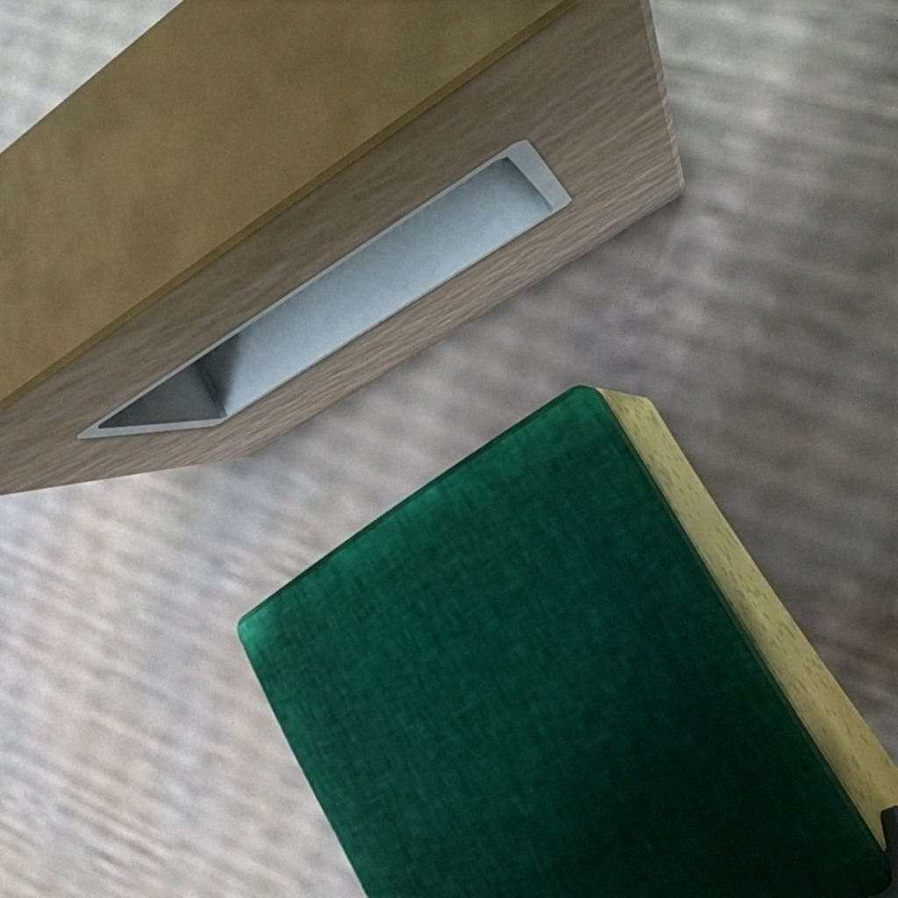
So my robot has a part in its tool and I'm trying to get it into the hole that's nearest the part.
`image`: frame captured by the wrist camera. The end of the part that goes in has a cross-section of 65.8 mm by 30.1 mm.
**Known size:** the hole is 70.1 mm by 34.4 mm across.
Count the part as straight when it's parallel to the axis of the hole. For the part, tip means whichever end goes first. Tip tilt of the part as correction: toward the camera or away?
As correction, the tip should be tilted 11° toward the camera.

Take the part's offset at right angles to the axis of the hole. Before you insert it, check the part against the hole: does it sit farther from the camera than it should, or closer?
Farther
